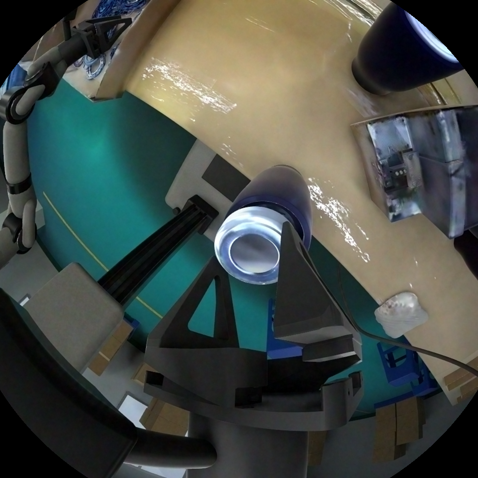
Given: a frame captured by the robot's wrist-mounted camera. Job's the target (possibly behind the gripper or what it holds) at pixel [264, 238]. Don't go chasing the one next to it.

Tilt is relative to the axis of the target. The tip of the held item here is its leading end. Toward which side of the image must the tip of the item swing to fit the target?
Right
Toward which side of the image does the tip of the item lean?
Left
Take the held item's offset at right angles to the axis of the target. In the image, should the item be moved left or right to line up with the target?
Right
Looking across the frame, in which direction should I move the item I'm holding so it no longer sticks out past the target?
To the right.
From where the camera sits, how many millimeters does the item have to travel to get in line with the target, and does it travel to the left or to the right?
3.7 mm, to the right
